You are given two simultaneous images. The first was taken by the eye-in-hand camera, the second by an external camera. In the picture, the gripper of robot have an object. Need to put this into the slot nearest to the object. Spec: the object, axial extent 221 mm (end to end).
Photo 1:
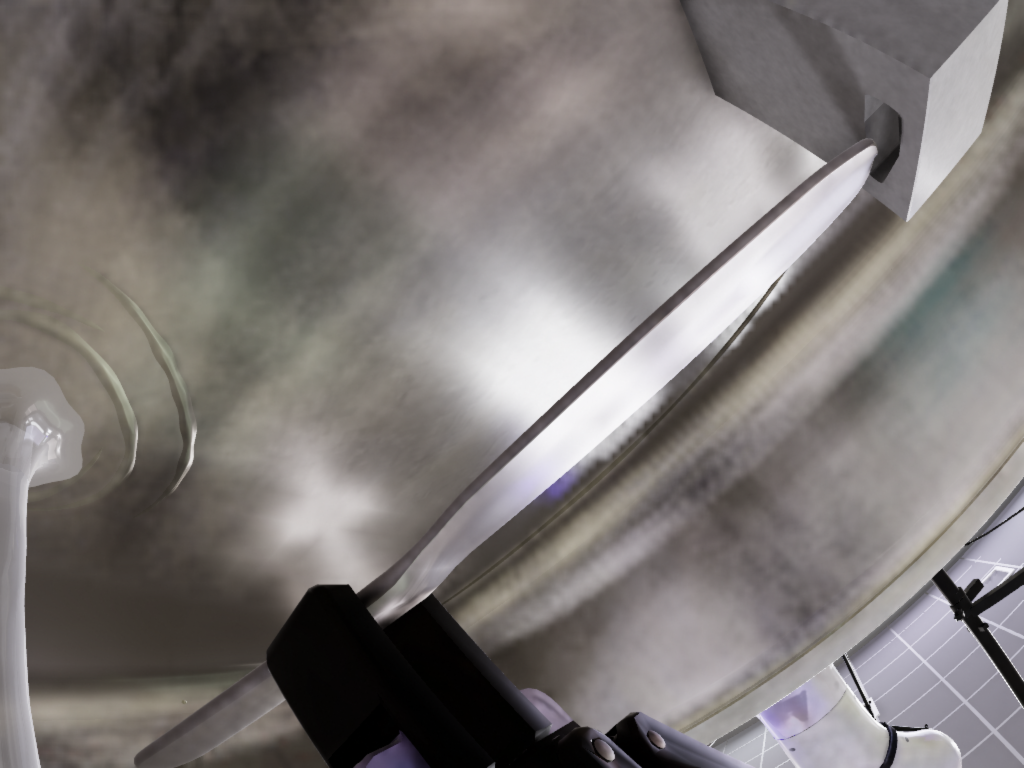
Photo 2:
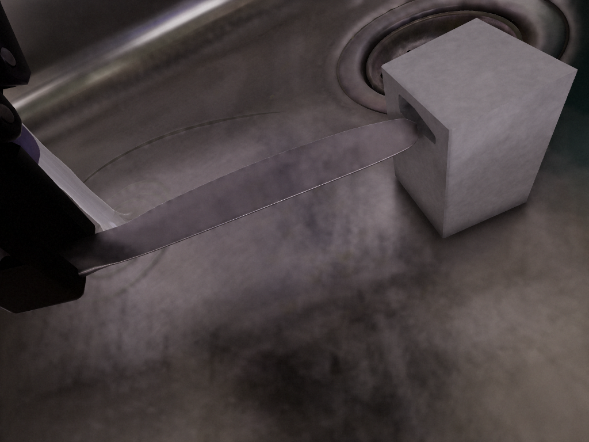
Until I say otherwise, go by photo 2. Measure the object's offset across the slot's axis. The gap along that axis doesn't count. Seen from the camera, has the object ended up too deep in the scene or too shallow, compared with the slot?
Too shallow
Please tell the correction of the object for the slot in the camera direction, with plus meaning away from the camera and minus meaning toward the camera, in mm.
+1 mm
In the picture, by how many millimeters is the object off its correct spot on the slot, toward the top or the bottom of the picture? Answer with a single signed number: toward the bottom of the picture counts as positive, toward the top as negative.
+2 mm
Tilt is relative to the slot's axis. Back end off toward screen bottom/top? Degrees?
Toward screen top, 4°
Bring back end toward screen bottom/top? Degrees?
Toward screen bottom, 4°
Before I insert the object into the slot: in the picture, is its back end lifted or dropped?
Lifted
